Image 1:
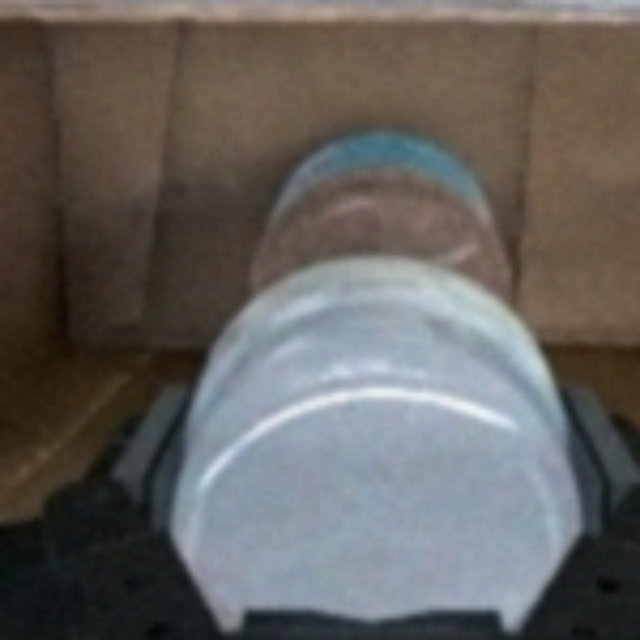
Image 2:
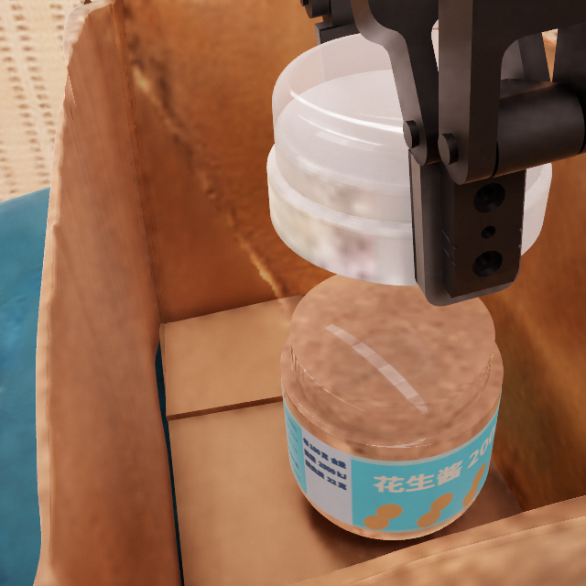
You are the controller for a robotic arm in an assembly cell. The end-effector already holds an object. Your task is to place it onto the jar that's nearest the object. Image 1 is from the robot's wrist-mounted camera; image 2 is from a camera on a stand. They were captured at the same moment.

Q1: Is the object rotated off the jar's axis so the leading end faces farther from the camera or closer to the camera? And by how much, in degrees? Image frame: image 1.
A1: Closer, 1°
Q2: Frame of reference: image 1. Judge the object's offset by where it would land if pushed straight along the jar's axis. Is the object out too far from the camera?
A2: Yes
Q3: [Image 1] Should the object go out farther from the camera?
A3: No
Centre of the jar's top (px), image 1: (380, 320)
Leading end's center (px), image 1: (376, 425)
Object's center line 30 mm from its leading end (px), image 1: (376, 530)
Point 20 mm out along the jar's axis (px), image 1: (380, 358)
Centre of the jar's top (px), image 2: (390, 325)
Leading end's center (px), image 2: (403, 204)
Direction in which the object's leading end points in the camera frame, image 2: [0.04, 0.78, 0.62]
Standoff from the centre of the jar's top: 42.7 mm
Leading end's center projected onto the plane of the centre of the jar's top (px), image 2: (399, 325)
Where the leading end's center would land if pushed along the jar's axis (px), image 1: (378, 329)
